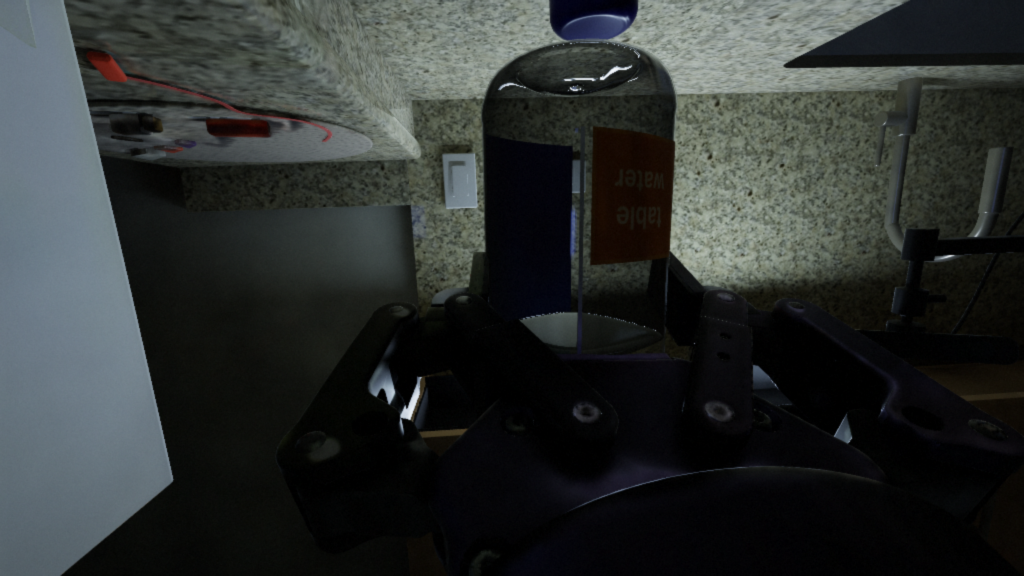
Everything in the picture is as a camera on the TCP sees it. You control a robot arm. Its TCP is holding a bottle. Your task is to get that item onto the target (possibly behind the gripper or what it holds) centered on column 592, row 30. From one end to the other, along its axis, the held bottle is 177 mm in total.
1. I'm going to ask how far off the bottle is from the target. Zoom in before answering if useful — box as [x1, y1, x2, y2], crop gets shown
[330, 0, 720, 390]
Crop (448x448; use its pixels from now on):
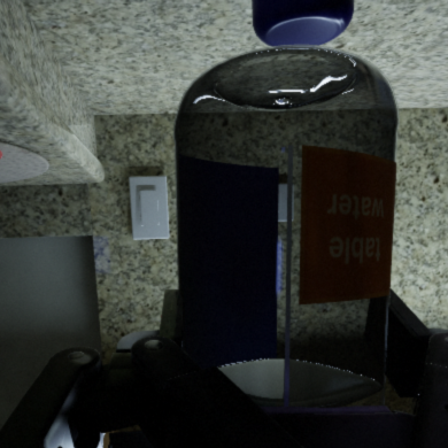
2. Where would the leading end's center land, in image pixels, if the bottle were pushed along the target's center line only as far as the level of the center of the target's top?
(283, 34)
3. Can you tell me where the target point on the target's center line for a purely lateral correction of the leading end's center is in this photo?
(302, 80)
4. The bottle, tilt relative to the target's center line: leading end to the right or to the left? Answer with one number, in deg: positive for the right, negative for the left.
1.3
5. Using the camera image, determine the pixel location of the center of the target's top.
(302, 34)
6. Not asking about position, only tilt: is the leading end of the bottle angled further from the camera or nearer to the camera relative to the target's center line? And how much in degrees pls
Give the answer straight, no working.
1.0° further
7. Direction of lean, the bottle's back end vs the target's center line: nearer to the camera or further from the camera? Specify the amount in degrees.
1.0° nearer
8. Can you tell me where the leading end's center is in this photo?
(283, 80)
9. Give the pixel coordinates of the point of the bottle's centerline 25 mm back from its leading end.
(281, 163)
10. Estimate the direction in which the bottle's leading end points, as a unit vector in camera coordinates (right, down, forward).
[-0.01, -0.99, -0.17]
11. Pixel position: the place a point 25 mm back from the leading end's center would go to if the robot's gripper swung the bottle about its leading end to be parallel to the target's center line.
(283, 163)
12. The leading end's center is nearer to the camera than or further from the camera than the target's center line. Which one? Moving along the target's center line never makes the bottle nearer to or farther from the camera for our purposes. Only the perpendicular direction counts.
Nearer
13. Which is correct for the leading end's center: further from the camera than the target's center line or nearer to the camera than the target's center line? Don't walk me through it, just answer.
Nearer
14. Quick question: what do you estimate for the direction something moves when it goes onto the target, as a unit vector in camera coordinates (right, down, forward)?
[-0.04, -0.98, -0.18]
